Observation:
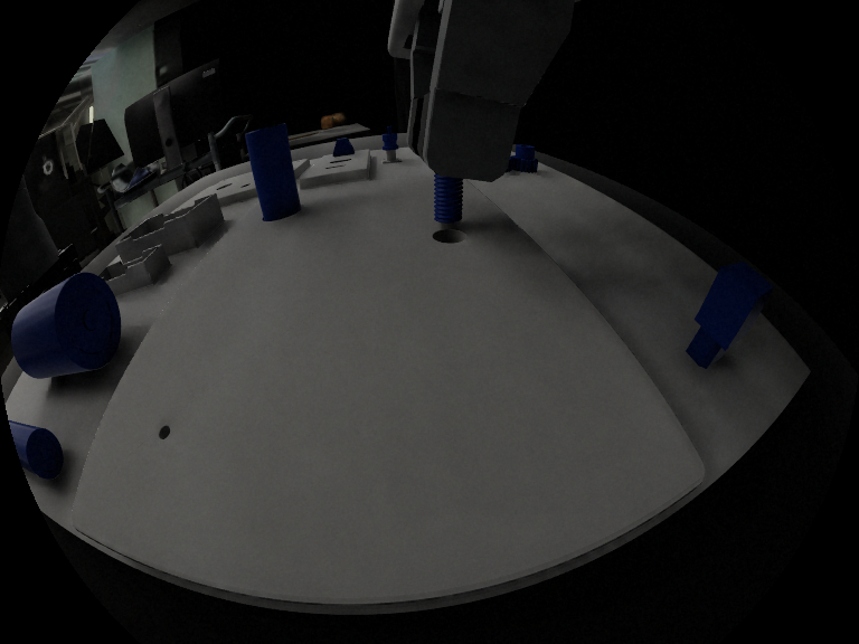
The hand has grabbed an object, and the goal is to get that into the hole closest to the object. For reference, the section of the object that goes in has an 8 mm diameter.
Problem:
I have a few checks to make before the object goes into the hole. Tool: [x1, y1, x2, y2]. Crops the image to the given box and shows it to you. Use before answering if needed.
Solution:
[380, 150, 500, 270]
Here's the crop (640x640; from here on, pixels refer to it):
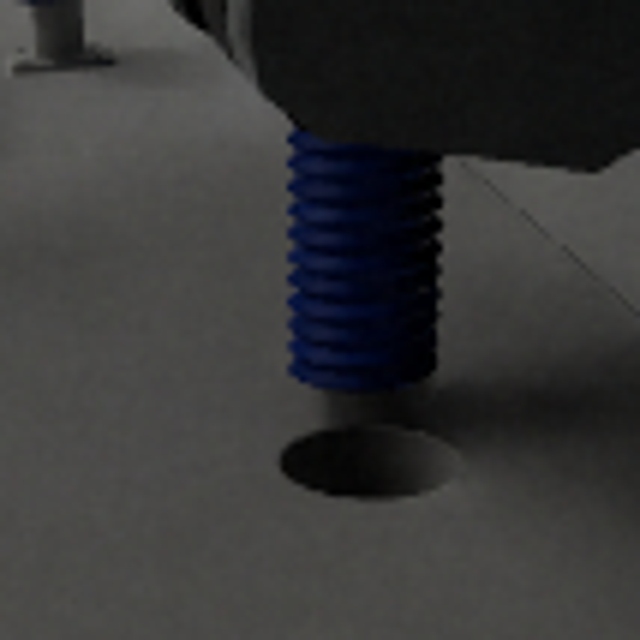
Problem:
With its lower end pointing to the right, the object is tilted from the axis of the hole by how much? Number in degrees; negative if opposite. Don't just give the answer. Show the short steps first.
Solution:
Lower end at [363, 368]
10 mm back along its center line: [365, 191]
If it were straight, that would be at [363, 192]
The difference has a component of 2.0 px to the right
At about 19.44 px/mm, that's 2.0 / 19.44 = 0.1 mm
Its rear end leans asin(0.1 / 10) = 1° that way, so its lower end points to the left
Answer: -1
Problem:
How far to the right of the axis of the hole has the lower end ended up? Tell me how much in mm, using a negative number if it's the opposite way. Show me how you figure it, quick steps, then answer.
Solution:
Lower end at [363, 368], hole at [370, 459]
Gap along the axis ≈ 2.1 mm
Pushed straight in, it lands at [362, 404]
Its miss has a component of 8.4 px to the left
Scale that way ≈ 18.99 px/mm
Offset = 8.4 / 18.99 = 0.4 mm
Answer: -0.4
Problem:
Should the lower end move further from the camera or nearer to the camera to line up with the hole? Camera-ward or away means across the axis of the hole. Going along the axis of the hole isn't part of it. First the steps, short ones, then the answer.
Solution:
Lower end at [363, 368], hole at [370, 459]
Gap along the axis ≈ 2.1 mm
Pushed straight in, it lands at [362, 404]
Its miss has a component of 54.7 px further from the camera
Scale that way ≈ 7.39 px/mm
Offset = 54.7 / 7.39 = 7.4 mm
Answer: nearer
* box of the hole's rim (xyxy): [281, 424, 459, 497]
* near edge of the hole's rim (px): [370, 497]
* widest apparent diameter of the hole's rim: 178 px
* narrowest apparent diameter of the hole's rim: 72 px
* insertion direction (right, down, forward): [0.02, 0.76, 0.65]
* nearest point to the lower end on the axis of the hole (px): [371, 420]
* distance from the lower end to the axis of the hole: 7.4 mm
